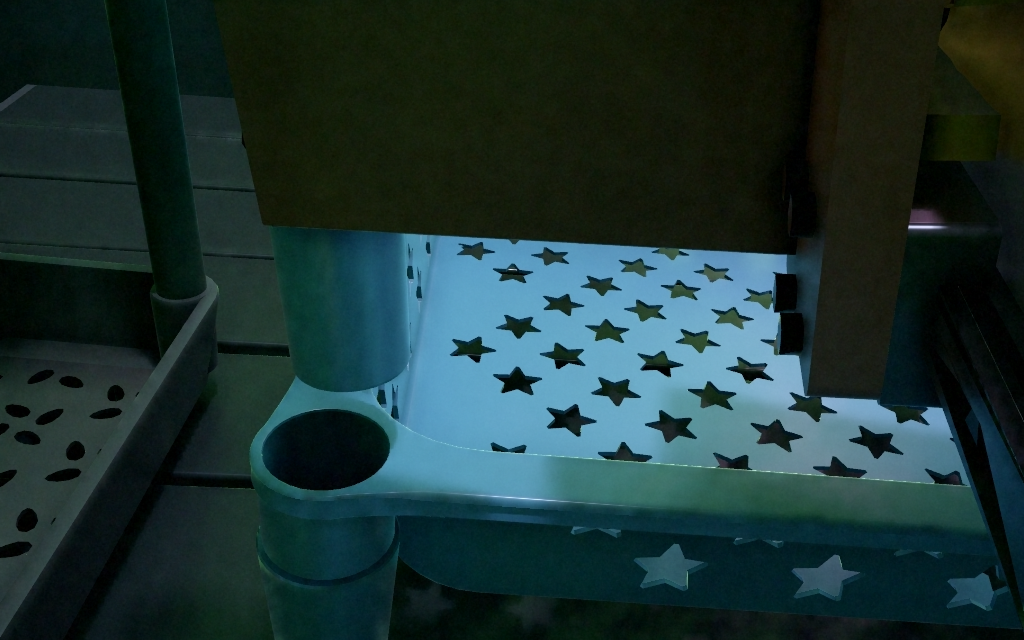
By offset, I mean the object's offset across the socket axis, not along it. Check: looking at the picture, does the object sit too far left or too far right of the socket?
Too far right
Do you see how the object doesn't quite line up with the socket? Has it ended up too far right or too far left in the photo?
It's ended up too far right.
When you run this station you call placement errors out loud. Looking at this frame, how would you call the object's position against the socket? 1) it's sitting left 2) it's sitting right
2
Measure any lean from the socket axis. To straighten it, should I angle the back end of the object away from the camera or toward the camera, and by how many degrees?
Toward the camera, 2.4 degrees
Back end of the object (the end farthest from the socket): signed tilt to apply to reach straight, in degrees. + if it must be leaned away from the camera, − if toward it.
-2.4°
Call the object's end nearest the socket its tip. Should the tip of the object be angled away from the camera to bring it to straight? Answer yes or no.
yes
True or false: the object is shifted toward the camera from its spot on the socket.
False
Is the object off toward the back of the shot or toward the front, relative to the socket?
Toward the back
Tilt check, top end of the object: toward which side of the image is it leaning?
Left
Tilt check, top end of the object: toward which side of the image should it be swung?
Right
